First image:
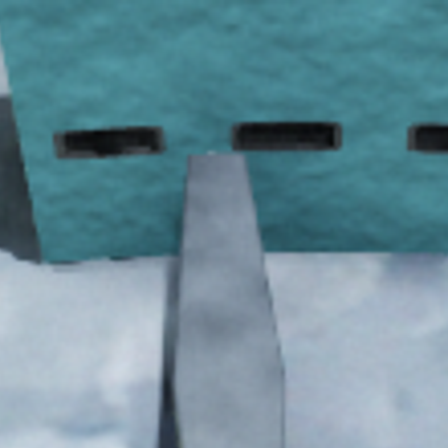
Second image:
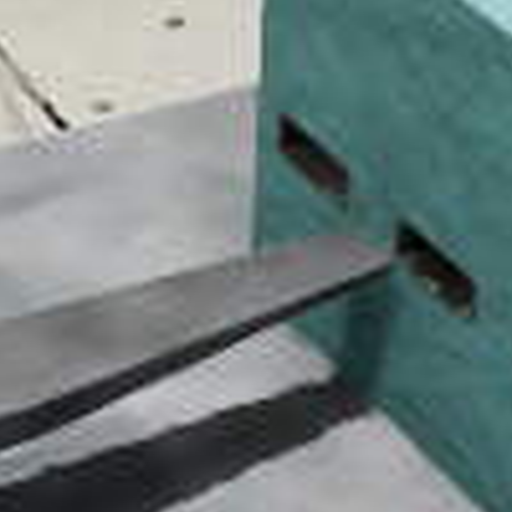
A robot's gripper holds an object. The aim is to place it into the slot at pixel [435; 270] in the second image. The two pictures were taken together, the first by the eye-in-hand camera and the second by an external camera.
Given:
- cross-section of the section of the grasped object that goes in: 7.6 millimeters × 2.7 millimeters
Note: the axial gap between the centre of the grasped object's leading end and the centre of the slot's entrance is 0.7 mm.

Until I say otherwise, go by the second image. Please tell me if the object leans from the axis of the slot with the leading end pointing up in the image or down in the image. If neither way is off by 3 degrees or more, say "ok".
ok

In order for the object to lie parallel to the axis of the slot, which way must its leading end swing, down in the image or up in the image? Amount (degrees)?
0.2 degrees down

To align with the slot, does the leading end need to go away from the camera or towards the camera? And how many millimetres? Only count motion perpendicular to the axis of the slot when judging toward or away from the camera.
5.6 mm towards

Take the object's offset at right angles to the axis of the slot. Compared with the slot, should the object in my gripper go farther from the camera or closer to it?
It should go closer to the camera.

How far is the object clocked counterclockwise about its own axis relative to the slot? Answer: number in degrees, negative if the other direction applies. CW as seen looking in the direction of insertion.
-1.3

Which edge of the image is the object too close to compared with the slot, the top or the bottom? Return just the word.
top

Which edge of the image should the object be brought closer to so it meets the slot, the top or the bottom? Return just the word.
bottom
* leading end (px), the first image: (215, 155)
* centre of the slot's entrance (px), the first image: (286, 136)
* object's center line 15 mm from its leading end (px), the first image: (222, 265)
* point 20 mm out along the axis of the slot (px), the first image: (298, 287)
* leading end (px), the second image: (375, 246)
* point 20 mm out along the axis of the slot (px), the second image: (189, 362)
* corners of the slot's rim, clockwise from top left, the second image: (402, 219), (473, 282), (468, 321), (398, 258)
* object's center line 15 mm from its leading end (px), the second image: (197, 311)
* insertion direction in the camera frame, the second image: [0.81, -0.32, 0.49]
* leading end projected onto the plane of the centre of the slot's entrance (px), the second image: (382, 244)
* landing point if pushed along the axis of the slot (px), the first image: (215, 150)
